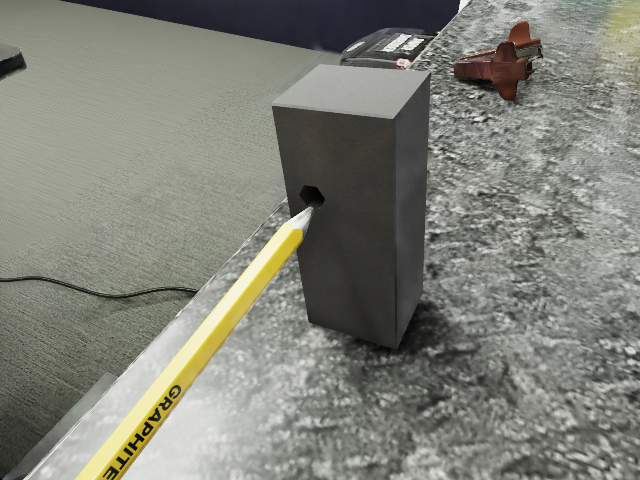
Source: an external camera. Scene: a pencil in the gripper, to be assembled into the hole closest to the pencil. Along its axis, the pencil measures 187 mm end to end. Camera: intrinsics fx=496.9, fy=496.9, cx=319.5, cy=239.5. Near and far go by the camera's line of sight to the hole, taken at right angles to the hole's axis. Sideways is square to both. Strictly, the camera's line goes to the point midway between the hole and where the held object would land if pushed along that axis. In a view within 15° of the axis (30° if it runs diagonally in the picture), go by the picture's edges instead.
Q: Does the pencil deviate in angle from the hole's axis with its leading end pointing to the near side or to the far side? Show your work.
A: If it were straight, the pencil would be seen about 45° from end-on
It's seen about 55° from end-on
Its tail end leans 55 - 45 = 10° to the far side, so its leading end points to the near side
=> Near side
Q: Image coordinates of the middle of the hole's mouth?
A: [312, 197]
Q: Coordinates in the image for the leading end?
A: [312, 208]
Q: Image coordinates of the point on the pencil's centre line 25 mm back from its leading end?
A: [263, 269]
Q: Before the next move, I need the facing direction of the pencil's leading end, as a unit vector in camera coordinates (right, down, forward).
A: [0.50, -0.68, 0.53]
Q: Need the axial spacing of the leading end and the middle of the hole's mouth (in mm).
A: 4.2 mm
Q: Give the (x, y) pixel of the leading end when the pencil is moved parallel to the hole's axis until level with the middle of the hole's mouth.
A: [318, 200]
